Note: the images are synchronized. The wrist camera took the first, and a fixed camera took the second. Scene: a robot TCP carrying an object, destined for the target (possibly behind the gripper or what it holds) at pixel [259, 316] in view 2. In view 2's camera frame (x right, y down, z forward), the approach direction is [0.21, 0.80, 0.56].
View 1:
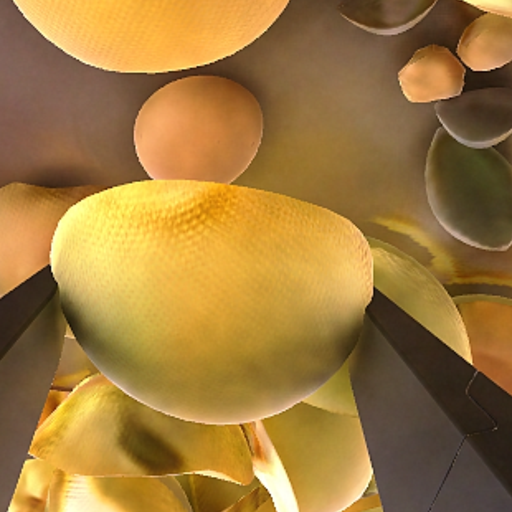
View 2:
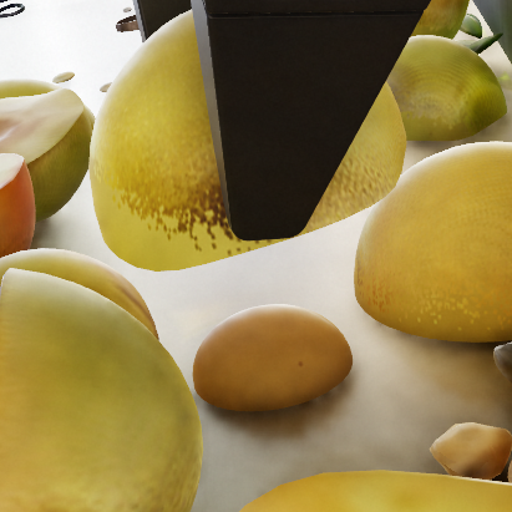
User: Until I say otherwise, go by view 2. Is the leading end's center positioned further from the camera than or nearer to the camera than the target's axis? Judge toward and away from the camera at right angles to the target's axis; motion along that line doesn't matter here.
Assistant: Nearer
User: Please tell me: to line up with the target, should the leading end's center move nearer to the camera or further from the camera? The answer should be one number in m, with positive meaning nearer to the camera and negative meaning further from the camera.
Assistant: -0.0027
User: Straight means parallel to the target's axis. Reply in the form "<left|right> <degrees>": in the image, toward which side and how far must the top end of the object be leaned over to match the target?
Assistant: right 4.0
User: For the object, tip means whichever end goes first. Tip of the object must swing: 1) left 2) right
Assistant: 1
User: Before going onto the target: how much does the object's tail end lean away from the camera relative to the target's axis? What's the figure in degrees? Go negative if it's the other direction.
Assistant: -0.2
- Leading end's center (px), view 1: (208, 265)
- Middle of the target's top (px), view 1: (196, 172)
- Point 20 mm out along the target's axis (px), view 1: (193, 240)
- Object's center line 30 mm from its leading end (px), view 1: (202, 405)
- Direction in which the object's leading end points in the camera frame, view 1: [0.07, -0.83, 0.55]
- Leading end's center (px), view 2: (249, 187)
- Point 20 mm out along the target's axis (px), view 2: (240, 227)
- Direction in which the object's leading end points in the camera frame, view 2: [0.27, 0.79, 0.55]
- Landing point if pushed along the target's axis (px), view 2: (276, 319)
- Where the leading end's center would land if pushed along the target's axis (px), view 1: (210, 164)
